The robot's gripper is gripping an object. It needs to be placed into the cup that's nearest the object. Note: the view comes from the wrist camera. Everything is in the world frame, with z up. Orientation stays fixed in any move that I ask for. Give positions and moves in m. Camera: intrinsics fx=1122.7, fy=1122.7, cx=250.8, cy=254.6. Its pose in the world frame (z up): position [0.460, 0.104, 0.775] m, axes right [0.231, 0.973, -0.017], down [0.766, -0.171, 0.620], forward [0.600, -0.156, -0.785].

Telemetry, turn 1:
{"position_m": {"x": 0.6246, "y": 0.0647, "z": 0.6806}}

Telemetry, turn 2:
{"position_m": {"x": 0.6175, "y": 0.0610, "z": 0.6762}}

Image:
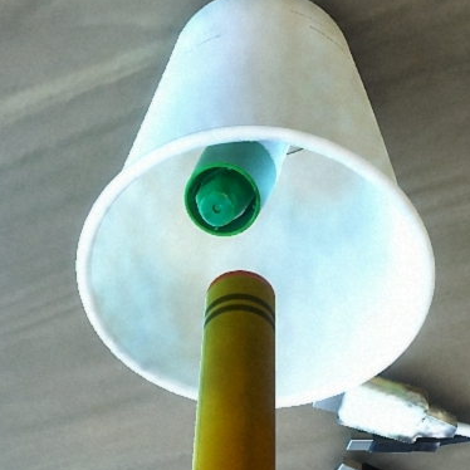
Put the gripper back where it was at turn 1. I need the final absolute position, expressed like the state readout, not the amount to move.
{"x": 0.6246, "y": 0.0647, "z": 0.6806}

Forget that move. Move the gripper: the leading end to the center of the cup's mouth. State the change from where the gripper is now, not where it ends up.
{"x": 0.0117, "y": 0.0000, "z": -0.0180}

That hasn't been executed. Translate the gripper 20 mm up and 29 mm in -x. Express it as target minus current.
{"x": -0.0290, "y": 0.0000, "z": 0.0200}
